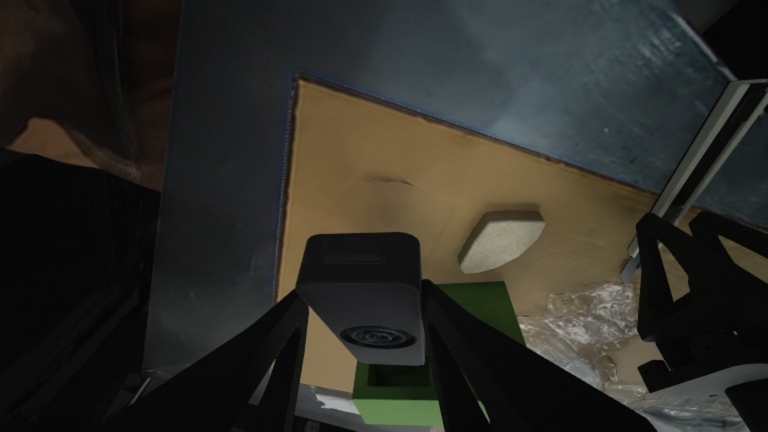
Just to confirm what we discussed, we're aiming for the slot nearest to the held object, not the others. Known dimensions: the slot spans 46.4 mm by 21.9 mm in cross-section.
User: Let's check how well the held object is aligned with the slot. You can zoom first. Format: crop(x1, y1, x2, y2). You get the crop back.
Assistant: crop(190, 90, 510, 410)
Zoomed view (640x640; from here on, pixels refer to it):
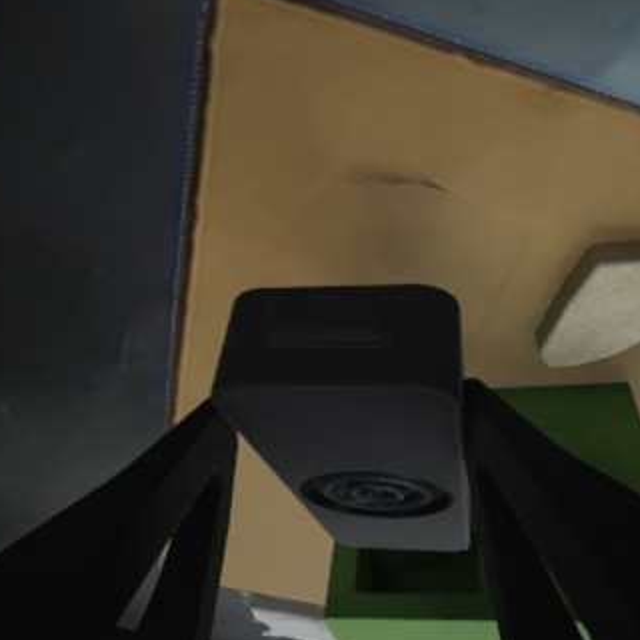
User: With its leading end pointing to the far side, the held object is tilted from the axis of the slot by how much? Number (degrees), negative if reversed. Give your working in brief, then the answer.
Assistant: Leading end at [404, 518]
50 mm back along its center line: [385, 474]
If it were straight, that would be at [381, 434]
The difference has a component of 36.7 px to the near side
At about 3.11 px/mm, that's 36.7 / 3.11 = 11.8 mm
Its back end leans asin(11.8 / 50) = 14° that way, so its leading end points to the far side
Final answer: +14
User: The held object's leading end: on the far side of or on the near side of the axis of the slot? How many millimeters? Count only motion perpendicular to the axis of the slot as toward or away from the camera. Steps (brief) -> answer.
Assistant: Leading end at [404, 518], slot at [416, 561]
Gap along the axis ≈ 30.0 mm
Pushed straight in, it lands at [415, 556]
Its miss has a component of 4.6 px to the far side
Scale that way ≈ 2.75 px/mm
Offset = 4.6 / 2.75 = 1.7 mm
Final answer: far side, 1.7 mm
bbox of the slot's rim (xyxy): [353, 531, 480, 593]
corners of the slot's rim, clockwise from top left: [359, 532], [476, 531], [480, 593], [353, 592]
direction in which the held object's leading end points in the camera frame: [0.13, 0.61, 0.78]
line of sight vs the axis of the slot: 24°
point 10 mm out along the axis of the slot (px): [413, 549]
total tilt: 14°
